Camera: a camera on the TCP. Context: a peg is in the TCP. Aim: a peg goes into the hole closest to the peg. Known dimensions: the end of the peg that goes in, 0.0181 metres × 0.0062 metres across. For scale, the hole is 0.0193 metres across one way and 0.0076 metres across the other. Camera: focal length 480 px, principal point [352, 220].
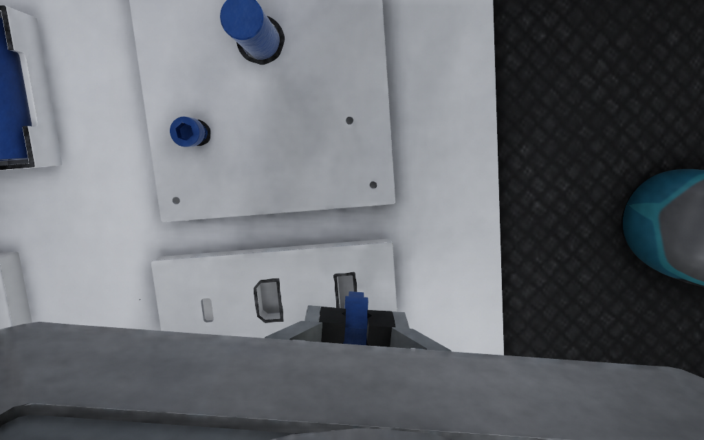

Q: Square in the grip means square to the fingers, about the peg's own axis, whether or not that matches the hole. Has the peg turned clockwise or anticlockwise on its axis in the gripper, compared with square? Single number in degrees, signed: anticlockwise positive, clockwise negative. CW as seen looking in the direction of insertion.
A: 1
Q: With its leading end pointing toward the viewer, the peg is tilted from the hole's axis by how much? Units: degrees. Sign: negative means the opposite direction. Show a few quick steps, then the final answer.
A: If it were straight, the peg would be seen about 20° from end-on
It's seen about 23° from end-on
Its rear end leans 23 - 20 = 3° away from the viewer, so its leading end points toward the viewer
Final answer: 3
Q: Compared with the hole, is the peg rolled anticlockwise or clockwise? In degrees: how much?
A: clockwise, 8 deg
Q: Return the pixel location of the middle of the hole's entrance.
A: [346, 295]
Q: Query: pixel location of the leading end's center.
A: [354, 312]
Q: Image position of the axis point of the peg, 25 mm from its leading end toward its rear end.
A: [354, 339]
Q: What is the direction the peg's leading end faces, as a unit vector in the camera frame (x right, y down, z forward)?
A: [0.01, -0.22, 0.98]
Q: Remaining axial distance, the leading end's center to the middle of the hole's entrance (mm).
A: 25.3 mm
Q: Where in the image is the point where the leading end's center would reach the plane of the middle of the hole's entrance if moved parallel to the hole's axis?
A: [354, 293]
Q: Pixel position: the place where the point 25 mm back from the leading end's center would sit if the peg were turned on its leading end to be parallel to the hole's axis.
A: [355, 335]
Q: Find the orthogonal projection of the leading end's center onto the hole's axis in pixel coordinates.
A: [345, 314]
